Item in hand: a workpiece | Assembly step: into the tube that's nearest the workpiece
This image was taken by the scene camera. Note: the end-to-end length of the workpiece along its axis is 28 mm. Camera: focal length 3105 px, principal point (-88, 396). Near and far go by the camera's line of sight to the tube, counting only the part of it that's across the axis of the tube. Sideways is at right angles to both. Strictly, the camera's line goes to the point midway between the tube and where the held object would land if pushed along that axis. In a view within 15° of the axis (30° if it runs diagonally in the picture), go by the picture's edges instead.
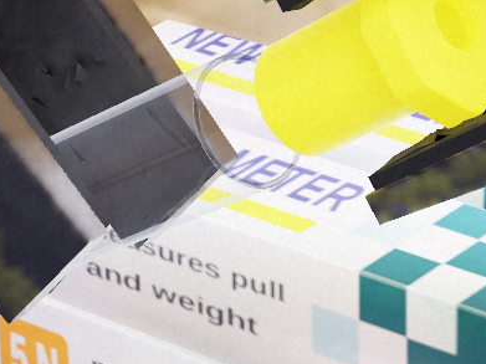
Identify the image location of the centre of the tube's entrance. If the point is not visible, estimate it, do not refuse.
(250, 120)
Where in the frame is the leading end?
(296, 100)
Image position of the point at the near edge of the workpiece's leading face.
(260, 116)
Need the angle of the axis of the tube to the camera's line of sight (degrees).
44°
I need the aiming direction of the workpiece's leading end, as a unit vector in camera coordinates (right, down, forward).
[-0.61, 0.28, 0.74]
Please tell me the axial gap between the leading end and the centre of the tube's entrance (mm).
9.3 mm
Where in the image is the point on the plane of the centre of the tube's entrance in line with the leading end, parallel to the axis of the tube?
(250, 120)
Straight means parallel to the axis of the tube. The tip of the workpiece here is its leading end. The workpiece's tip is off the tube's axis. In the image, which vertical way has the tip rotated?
Down
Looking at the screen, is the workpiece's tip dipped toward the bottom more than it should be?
Yes
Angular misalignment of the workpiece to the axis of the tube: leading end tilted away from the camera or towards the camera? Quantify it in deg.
Towards, 6°
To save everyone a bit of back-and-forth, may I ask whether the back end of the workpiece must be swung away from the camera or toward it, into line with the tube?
Toward
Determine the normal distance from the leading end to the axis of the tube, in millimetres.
0.1 mm
